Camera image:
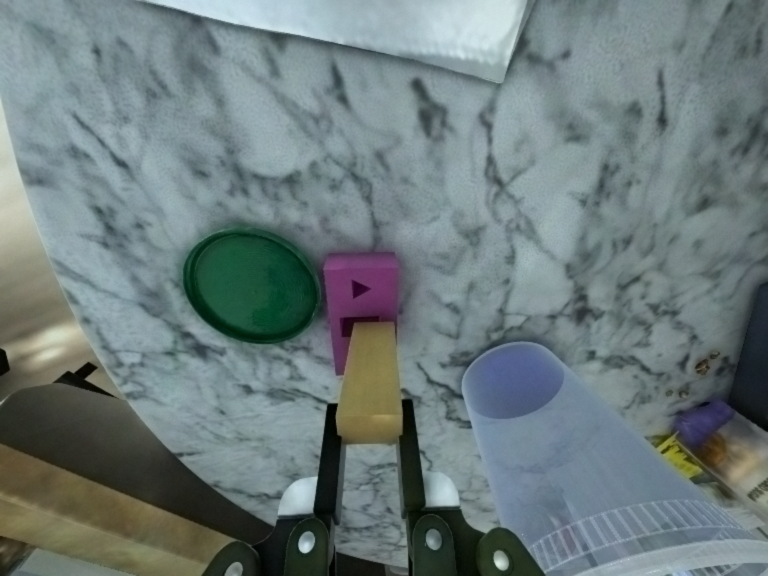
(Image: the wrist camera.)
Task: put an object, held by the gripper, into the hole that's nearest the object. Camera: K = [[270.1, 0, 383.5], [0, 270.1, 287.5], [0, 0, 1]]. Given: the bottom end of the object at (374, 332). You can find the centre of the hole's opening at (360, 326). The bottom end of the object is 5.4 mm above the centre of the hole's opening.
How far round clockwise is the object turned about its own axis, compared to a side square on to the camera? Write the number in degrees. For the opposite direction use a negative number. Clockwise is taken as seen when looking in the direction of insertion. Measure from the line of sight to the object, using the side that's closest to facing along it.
-4
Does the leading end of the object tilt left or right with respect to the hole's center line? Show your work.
Leading end at (374, 332)
50 mm back along its center line: (371, 386)
If it were straight, that would be at (377, 396)
The difference has a component of 5.8 px left
At about 2.13 px/mm, that's 5.8 / 2.13 = 2.7 mm
Its tail end leans asin(2.7 / 50) = 3° that way, so its leading end points right
=> right
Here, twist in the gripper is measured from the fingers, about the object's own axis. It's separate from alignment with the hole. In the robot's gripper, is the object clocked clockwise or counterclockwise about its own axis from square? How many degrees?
1° counterclockwise
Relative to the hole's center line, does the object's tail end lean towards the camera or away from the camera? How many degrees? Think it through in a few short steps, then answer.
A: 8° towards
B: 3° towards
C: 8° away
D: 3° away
If it were straight, the object would be seen about 38° from end-on
It's seen about 30° from end-on
Its tail end leans 38 - 30 = 8° towards the camera, so its leading end points away from the camera
=> A
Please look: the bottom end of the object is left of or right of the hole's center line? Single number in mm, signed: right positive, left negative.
8.9
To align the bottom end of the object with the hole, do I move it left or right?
left
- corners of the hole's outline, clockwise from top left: (339, 317), (380, 316), (380, 335), (341, 337)
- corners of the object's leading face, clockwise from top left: (354, 322), (394, 321), (394, 341), (355, 342)
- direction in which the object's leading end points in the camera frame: [-0.01, -0.35, 0.94]
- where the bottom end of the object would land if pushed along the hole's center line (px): (374, 326)
